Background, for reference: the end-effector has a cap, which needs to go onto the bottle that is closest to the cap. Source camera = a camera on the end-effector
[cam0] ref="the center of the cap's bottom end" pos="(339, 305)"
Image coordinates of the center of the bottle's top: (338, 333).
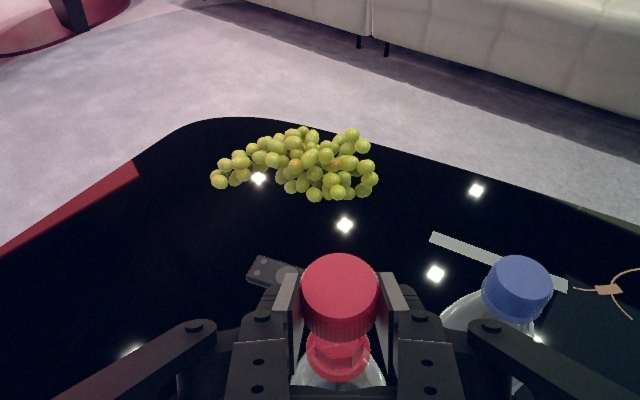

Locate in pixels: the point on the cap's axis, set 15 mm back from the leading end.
(339, 284)

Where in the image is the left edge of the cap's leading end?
(300, 304)

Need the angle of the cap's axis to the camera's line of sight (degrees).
28 deg

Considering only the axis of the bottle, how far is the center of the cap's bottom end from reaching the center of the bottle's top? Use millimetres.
33.9 mm

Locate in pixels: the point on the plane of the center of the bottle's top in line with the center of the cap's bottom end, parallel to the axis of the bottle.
(338, 342)

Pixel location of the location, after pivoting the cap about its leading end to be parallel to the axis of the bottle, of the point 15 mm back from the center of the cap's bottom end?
(339, 284)

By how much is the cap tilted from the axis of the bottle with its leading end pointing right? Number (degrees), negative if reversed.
1

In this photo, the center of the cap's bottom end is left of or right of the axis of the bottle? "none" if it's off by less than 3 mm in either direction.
none

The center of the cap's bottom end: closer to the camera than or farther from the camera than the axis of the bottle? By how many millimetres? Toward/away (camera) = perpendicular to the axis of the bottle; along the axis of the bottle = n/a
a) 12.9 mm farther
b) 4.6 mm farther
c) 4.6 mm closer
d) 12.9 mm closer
c

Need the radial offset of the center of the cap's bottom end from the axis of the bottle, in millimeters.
4.6 mm

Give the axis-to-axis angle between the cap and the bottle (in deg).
1 deg
